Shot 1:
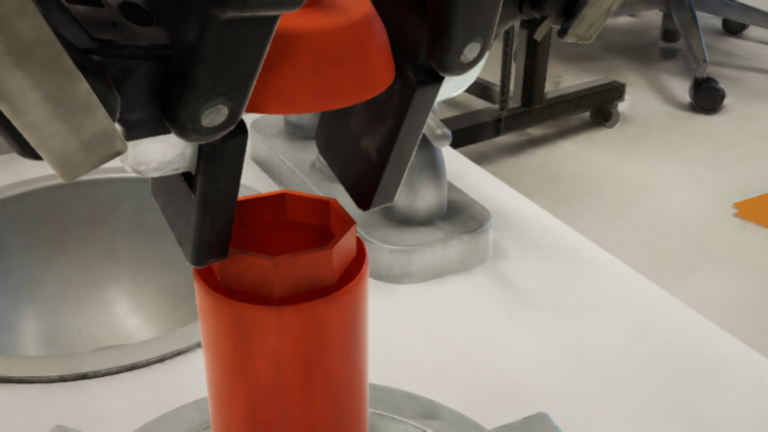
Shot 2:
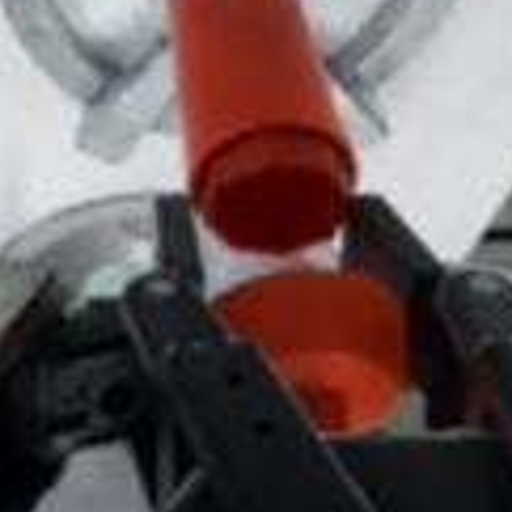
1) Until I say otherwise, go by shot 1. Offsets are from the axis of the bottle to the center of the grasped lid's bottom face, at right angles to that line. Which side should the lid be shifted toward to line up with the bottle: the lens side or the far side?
the far side
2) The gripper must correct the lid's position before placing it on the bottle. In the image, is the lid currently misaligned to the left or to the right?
To the right
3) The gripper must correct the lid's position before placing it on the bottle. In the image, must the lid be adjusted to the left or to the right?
To the left
